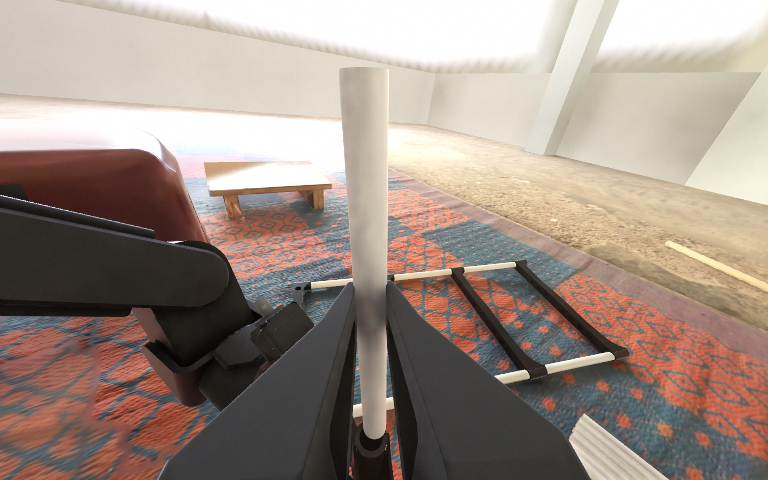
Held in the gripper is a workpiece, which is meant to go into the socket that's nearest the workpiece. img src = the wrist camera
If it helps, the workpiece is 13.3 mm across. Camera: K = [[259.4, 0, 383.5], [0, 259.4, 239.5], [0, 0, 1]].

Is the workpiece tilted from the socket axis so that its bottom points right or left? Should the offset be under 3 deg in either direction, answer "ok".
right
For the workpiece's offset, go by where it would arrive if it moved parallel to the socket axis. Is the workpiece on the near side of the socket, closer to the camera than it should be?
No
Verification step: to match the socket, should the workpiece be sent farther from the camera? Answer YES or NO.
NO
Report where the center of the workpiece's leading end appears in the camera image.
(374, 426)
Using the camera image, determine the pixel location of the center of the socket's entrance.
(371, 437)
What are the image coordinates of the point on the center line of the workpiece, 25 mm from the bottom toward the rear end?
(373, 401)
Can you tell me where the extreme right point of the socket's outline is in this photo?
(382, 439)
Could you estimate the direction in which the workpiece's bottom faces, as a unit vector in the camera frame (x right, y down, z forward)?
[0.00, 0.88, 0.48]
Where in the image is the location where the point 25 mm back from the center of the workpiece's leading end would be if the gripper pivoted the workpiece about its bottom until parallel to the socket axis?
(379, 402)
